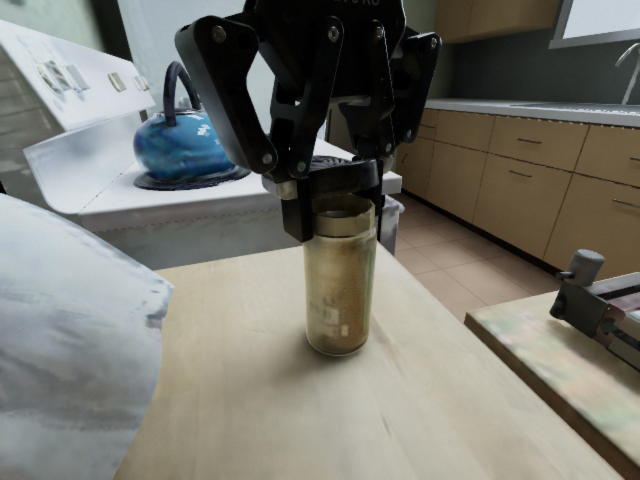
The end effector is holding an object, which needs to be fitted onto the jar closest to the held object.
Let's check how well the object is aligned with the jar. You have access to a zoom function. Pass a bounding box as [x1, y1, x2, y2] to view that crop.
[270, 120, 420, 270]
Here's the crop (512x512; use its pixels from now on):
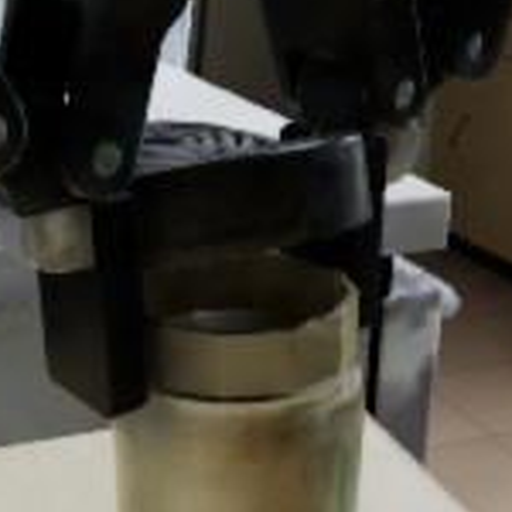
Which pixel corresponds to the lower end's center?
[231, 246]
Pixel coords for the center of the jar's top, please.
[235, 288]
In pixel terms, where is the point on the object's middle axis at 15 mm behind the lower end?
[217, 158]
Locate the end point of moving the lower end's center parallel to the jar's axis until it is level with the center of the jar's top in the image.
[231, 289]
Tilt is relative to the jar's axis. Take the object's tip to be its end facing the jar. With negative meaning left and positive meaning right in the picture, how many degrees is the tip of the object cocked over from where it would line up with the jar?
10°
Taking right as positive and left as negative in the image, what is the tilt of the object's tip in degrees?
10°
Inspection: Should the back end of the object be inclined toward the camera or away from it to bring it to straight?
The back end should be inclined 11° toward the camera.
